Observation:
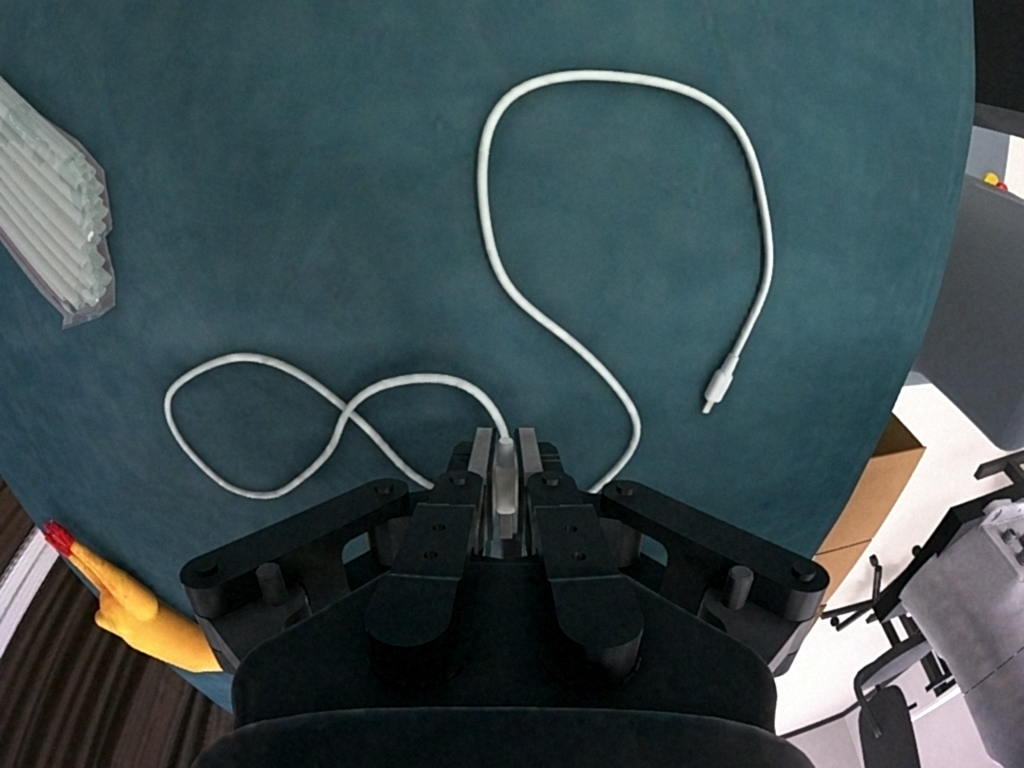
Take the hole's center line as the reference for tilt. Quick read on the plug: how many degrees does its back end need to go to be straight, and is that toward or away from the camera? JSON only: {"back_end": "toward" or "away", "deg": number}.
{"back_end": "toward", "deg": 6}
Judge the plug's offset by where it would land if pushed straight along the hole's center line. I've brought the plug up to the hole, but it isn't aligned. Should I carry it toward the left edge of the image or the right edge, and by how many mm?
The right edge, 2.5 mm
